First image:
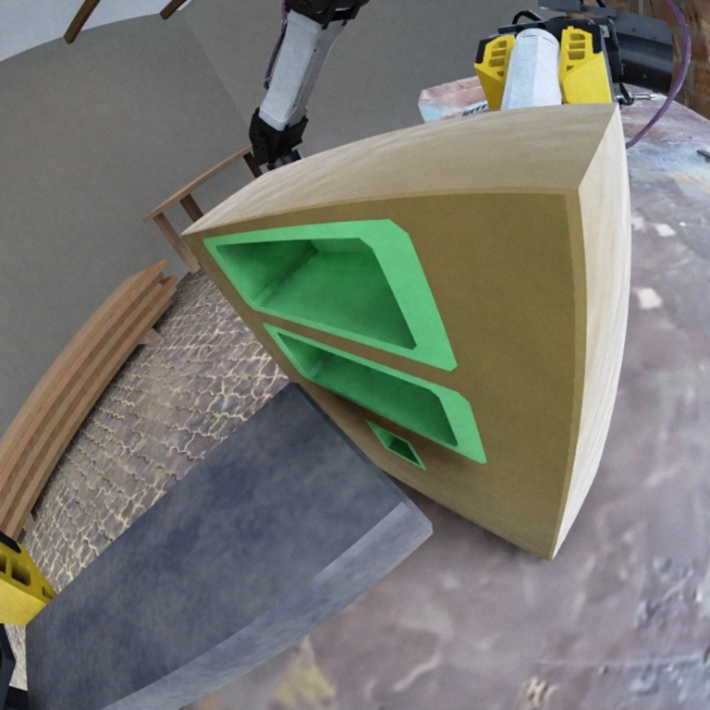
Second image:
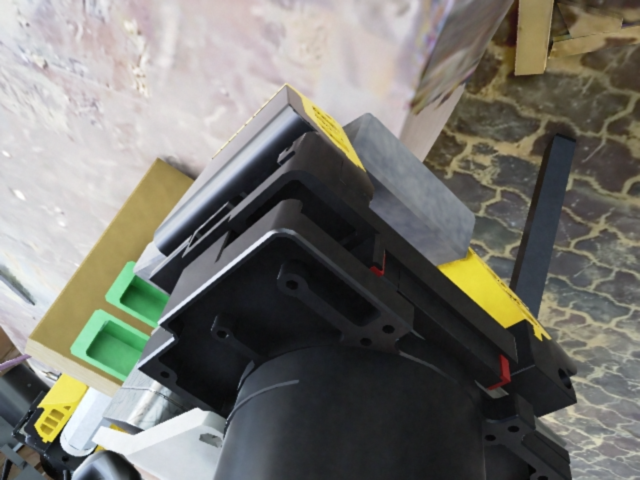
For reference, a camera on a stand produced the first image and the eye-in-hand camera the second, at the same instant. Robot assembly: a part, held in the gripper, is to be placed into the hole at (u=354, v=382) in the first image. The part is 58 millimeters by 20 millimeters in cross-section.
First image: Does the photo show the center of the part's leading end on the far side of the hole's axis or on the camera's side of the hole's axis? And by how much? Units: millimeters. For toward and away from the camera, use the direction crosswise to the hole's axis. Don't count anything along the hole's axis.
far side, 4.9 mm
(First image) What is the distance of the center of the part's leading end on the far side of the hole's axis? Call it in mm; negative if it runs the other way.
4.9
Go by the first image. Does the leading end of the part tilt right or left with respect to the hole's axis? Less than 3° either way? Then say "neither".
right
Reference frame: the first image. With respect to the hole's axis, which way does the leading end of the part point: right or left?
right
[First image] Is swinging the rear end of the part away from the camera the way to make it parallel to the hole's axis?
no
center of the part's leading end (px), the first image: [355, 445]
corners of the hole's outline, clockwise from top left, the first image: [275, 331], [437, 392], [460, 449], [309, 376]
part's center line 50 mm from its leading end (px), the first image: [221, 560]
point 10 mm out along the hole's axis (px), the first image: [329, 411]
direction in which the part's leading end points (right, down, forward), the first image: [0.74, -0.65, 0.18]
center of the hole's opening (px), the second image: [175, 312]
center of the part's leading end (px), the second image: [183, 286]
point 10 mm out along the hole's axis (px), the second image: [180, 308]
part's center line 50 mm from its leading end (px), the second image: [229, 267]
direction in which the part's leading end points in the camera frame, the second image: [-0.62, 0.25, 0.74]
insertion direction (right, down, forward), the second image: [-0.46, 0.34, 0.82]
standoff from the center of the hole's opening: 11.4 mm
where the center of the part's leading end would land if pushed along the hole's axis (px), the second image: [177, 292]
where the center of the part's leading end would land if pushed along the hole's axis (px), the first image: [382, 413]
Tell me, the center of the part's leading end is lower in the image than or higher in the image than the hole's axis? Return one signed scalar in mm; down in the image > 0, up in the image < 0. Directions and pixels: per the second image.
-11.9
